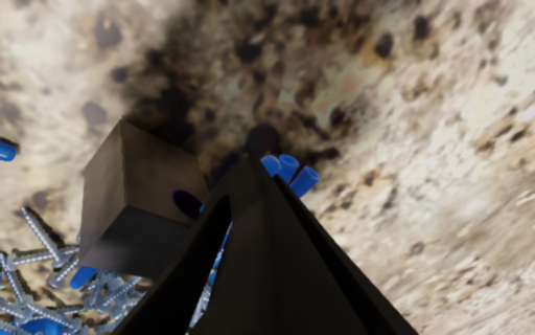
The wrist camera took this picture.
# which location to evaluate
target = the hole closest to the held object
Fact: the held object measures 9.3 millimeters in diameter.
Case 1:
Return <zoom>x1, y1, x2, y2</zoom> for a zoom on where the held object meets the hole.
<zoom>110, 100, 310, 300</zoom>
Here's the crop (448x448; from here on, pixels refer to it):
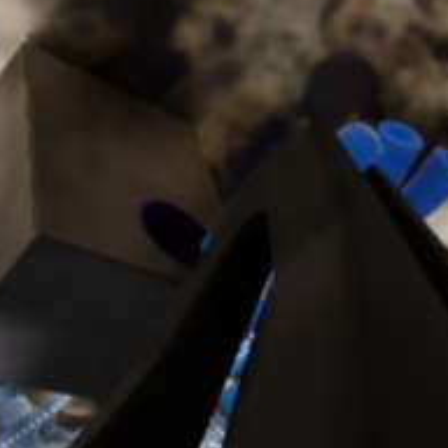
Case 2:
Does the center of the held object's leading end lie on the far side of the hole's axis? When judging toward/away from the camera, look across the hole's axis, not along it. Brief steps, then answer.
Leading end at x=226, y=263, hole at x=179, y=233
Gap along the axis ≈ 3.0 mm
Pushed straight in, it lands at x=213, y=278
Its miss has a component of 10.6 px to the near side
Scale that way ≈ 3.53 px/mm
Offset = 10.6 / 3.53 = 3.0 mm
Final answer: no
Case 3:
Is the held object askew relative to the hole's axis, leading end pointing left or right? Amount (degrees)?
5° left
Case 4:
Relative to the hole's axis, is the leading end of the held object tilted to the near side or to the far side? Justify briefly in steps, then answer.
Leading end at x=226, y=263
20 mm back along its center line: x=328, y=173
If it were straight, that would be at x=319, y=162
The difference has a component of 2.1 px to the near side
At about 2.36 px/mm, that's 2.1 / 2.36 = 0.9 mm
Its rear end leans asin(0.9 / 20) = 3° that way, so its leading end points to the far side
Final answer: far side
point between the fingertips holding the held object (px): x=313, y=172
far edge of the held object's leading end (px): x=237, y=250
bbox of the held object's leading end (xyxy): [200, 236, 252, 292]
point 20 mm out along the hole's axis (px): x=266, y=133
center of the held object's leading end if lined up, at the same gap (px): x=191, y=219
